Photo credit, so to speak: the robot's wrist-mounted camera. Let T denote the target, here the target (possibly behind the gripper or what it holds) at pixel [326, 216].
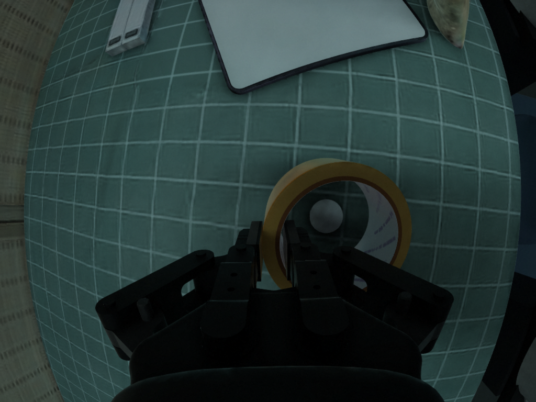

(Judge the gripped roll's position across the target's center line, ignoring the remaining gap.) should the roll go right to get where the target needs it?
yes
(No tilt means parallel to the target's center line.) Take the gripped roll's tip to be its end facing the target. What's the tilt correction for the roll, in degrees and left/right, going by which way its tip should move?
8° right
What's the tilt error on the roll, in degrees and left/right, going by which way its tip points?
8° left
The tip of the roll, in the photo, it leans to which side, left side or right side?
left
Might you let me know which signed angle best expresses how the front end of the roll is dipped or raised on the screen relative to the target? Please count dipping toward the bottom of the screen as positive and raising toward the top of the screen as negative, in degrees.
-13°
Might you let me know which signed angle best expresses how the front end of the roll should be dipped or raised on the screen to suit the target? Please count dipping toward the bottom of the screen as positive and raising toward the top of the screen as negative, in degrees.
+13°
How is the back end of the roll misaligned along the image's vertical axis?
Tilted down
